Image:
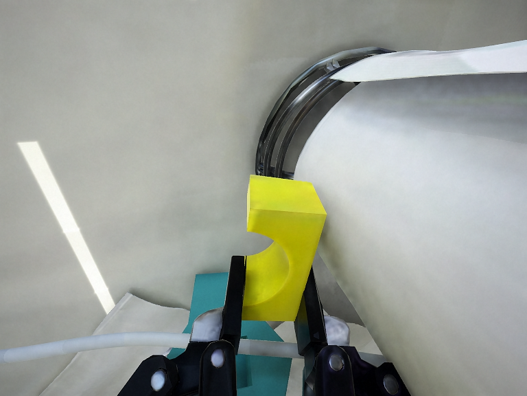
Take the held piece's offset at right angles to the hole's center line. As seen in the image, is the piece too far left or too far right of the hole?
Too far right
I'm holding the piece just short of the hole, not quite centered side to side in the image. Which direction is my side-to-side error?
Rightward.
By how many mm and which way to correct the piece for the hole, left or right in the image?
16 mm left
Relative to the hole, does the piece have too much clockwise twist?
Yes.
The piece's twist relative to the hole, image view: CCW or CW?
CW
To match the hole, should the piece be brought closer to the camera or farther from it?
Farther
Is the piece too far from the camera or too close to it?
Too close to the camera, by 6 mm.
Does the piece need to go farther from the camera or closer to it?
Farther from the camera, by 6 mm.
